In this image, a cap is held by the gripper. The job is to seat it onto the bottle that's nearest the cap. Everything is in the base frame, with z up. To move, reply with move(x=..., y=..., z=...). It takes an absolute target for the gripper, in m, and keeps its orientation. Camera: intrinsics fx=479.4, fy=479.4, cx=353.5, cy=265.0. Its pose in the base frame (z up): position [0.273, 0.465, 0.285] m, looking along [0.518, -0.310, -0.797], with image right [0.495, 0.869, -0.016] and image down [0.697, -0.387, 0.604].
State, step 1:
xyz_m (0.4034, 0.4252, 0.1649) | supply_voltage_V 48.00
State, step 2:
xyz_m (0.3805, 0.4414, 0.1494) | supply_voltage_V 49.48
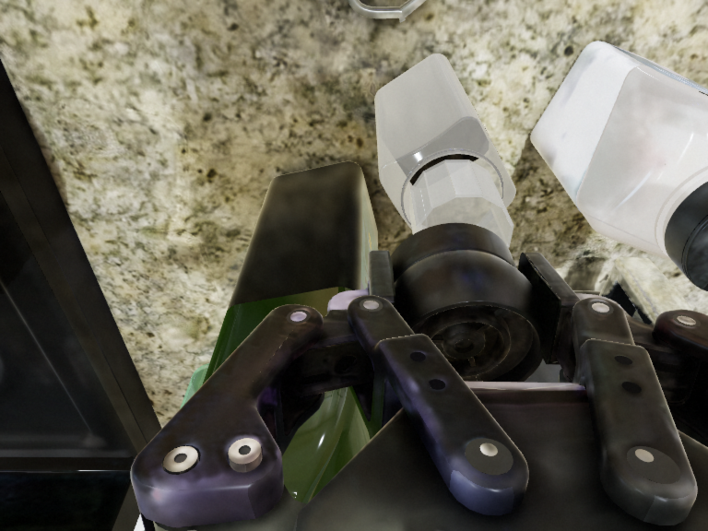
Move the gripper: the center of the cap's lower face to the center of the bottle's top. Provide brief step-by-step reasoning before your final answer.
Now at (0.3805, 0.4414, 0.1494)
Move by (0.0070, 0.0085, -0.0286)
x: 0.3805 + 0.0070 = 0.3875
y: 0.4414 + 0.0085 = 0.4499
z: 0.1494 - 0.0286 = 0.1208
Answer: move(x=0.3875, y=0.4499, z=0.1208)

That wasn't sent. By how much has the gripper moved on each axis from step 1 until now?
(-0.0229, 0.0162, -0.0155)

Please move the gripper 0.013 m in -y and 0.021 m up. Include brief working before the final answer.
Now at (0.3805, 0.4414, 0.1494)
Move by (0.0000, -0.0130, 0.0210)
x: 0.3805 + 0.0000 = 0.3805
y: 0.4414 - 0.0130 = 0.4284
z: 0.1494 + 0.0210 = 0.1704
Answer: move(x=0.3805, y=0.4284, z=0.1704)
